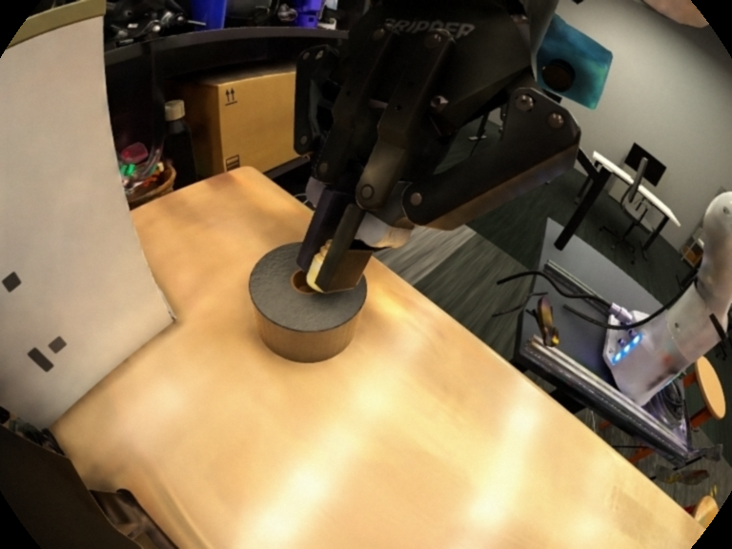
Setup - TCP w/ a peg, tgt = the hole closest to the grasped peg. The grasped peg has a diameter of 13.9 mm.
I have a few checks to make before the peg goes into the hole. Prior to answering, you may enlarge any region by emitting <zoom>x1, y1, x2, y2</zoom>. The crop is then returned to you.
<zoom>270, 250, 370, 350</zoom>
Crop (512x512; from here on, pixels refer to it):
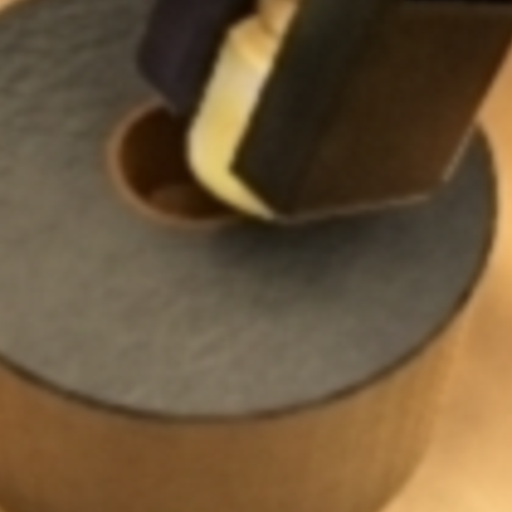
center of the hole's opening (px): (197, 157)
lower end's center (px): (258, 177)
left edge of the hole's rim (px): (118, 150)
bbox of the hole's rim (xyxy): [118, 99, 276, 219]
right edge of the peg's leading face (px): (331, 199)
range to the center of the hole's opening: 13.9 cm
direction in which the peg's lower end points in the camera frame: [-0.39, 0.82, 0.41]
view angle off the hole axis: 42°
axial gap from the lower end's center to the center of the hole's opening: 4.9 mm
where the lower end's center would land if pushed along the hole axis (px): (254, 212)
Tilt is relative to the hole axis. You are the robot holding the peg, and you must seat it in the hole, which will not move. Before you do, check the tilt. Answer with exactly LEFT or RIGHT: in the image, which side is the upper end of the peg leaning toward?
RIGHT
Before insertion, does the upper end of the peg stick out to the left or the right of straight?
right
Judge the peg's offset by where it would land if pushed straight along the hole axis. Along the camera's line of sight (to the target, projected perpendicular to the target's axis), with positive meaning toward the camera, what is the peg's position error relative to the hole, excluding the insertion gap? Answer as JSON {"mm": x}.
{"mm": 6.0}
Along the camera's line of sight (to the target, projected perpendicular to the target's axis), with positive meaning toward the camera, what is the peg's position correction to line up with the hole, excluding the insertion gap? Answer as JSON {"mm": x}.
{"mm": -6.0}
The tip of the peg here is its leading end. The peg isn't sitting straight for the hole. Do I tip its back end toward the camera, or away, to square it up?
Toward
